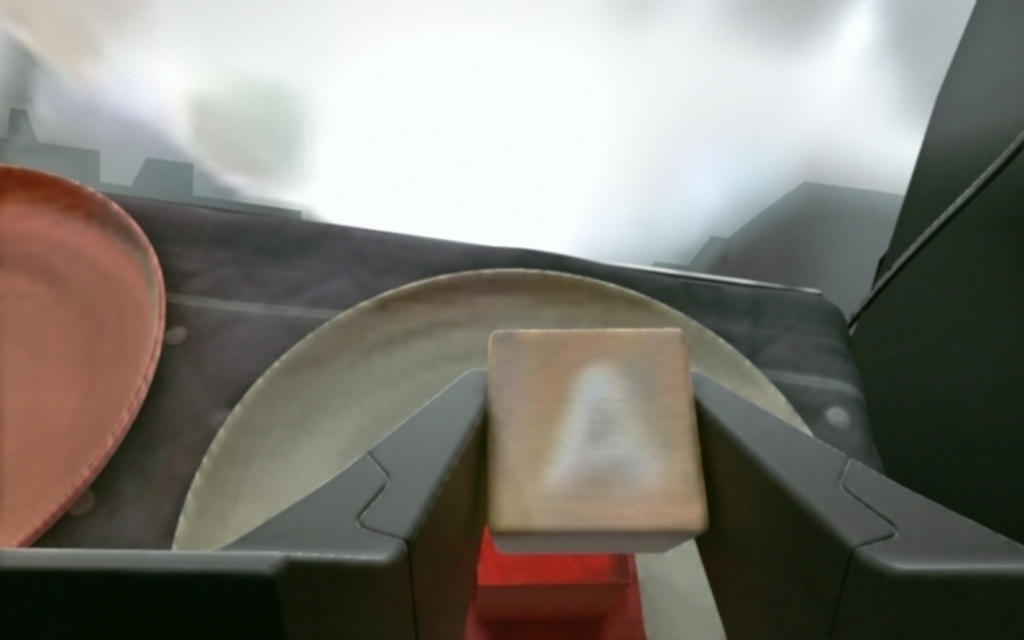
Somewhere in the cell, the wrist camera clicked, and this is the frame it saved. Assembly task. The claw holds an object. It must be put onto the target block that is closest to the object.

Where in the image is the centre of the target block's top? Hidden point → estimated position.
[550, 508]
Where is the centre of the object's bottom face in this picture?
[578, 468]
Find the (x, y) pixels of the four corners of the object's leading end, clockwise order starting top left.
[497, 391], [652, 389], [668, 554], [495, 554]
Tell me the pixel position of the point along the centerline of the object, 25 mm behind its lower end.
[590, 430]
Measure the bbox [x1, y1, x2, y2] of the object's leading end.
[495, 389, 668, 554]
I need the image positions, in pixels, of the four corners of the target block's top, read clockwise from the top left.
[477, 442], [613, 442], [632, 583], [477, 585]
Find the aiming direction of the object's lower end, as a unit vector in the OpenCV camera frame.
[0.02, 0.42, 0.91]
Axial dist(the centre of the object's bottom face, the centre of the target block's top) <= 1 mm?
No
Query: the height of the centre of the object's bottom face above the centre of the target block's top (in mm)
22 mm
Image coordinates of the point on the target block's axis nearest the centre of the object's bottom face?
[563, 463]
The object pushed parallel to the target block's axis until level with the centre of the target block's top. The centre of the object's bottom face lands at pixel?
[563, 513]
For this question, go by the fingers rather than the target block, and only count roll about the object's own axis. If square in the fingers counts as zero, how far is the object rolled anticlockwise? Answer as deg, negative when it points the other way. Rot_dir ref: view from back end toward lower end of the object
1
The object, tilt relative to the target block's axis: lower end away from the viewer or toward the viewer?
Away
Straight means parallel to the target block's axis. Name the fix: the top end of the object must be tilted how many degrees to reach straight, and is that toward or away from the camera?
13 degrees away from the camera
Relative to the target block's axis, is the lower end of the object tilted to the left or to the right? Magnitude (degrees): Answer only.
Right, 1°
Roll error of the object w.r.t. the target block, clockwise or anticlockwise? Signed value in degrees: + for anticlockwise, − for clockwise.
-1
